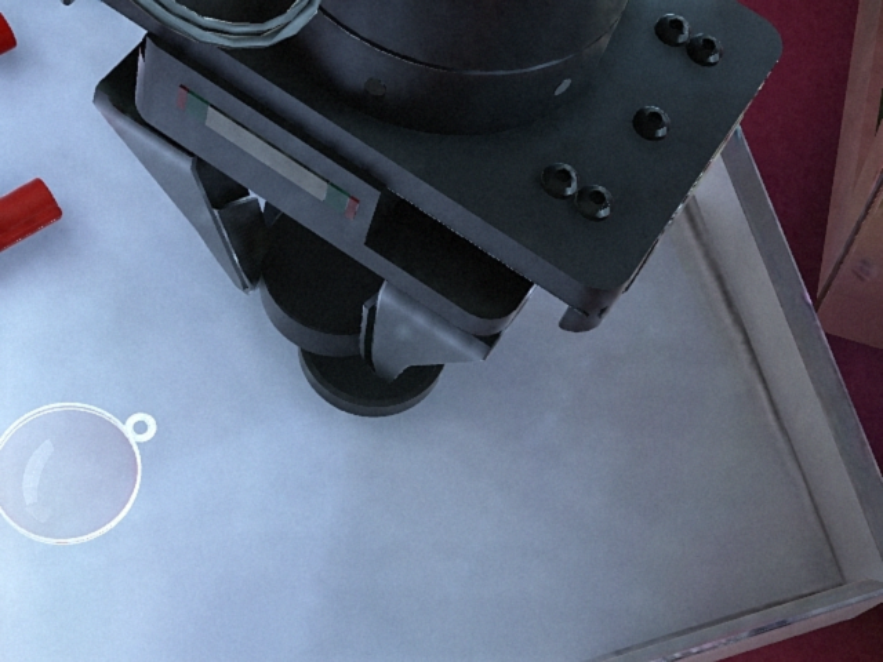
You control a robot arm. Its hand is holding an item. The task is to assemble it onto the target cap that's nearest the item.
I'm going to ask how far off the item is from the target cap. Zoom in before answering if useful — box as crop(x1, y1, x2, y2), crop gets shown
crop(130, 130, 540, 540)
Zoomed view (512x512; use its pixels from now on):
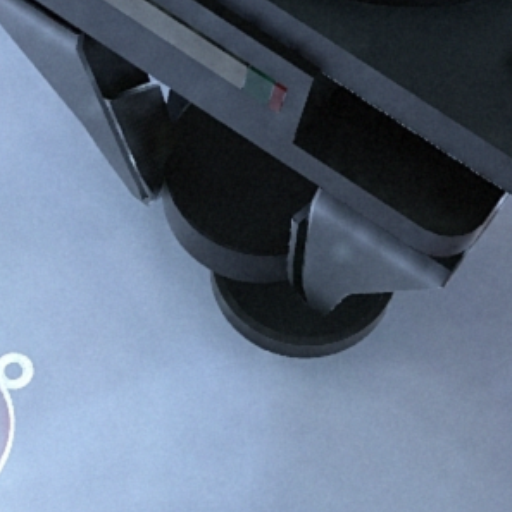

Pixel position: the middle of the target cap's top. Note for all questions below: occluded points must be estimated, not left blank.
[306, 255]

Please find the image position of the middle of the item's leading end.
[258, 194]

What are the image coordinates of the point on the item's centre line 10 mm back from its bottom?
[262, 169]

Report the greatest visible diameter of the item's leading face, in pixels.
192

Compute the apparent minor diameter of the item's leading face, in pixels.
175

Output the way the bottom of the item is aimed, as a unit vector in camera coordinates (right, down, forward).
[-0.12, 0.36, 0.92]

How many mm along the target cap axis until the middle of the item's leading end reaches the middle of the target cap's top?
6.5 mm

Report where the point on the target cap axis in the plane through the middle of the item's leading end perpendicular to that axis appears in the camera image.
[309, 240]

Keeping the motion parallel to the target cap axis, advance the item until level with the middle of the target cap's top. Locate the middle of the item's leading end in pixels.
[256, 209]

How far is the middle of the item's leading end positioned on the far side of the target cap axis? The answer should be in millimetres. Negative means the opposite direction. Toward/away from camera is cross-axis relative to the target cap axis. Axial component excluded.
6.5

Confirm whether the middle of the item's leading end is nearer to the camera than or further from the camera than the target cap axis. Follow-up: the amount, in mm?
6.5 mm further
